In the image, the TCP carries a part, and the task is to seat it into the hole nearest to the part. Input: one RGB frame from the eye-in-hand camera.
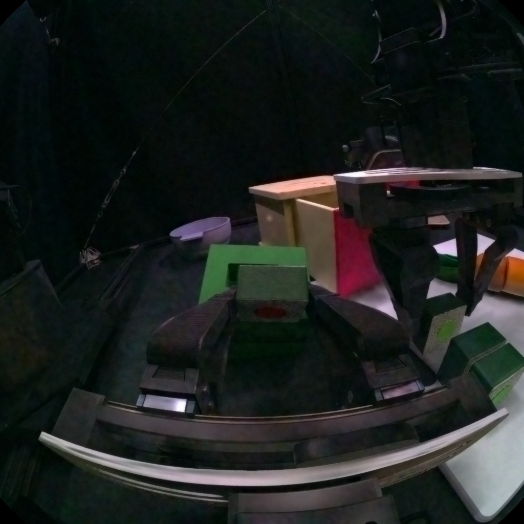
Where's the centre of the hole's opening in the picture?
(253, 275)
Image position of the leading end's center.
(269, 306)
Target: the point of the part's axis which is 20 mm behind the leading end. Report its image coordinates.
(270, 294)
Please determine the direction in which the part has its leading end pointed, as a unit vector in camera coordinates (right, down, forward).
[-0.01, 0.51, 0.86]
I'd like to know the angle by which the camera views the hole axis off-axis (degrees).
38
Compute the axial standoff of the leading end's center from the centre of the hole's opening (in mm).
3
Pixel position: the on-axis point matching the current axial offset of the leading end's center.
(253, 273)
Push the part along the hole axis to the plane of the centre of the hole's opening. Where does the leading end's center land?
(268, 309)
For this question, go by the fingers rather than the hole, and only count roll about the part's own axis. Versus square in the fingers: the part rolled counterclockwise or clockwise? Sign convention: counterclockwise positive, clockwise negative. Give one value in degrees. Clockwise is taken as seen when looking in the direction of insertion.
-2
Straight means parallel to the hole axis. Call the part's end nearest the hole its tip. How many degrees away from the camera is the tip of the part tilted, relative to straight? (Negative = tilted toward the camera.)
11°
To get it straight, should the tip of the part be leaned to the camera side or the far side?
Lean it 11° to the camera side.
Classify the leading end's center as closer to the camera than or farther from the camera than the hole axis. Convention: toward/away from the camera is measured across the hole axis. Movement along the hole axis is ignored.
Closer
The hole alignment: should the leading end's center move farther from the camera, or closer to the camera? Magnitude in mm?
27 mm farther
